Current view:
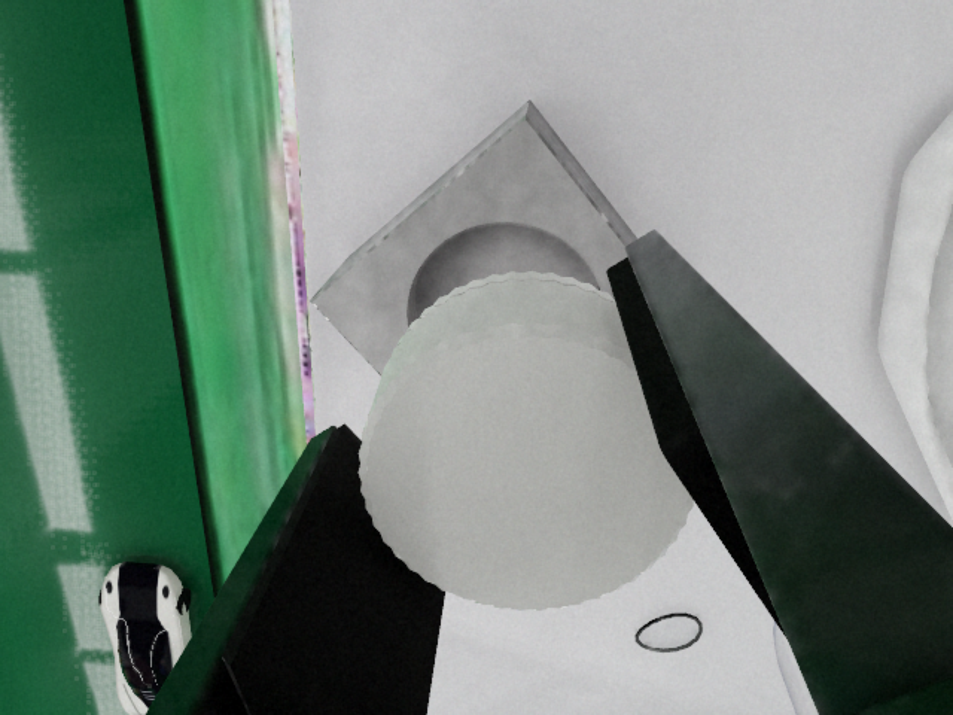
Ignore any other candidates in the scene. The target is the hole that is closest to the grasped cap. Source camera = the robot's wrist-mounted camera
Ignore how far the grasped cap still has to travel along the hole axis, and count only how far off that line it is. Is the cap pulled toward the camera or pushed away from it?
pulled
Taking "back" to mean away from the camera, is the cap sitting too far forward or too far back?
too far forward
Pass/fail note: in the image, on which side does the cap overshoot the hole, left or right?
Right
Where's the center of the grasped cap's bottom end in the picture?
(525, 406)
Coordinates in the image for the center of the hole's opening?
(504, 319)
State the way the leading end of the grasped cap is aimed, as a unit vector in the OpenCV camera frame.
[0.06, -0.41, 0.91]
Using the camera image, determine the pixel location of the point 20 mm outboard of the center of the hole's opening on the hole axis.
(499, 356)
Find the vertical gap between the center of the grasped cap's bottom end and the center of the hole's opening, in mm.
61.3 mm
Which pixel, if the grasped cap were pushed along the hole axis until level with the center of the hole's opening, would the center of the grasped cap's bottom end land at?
(533, 271)
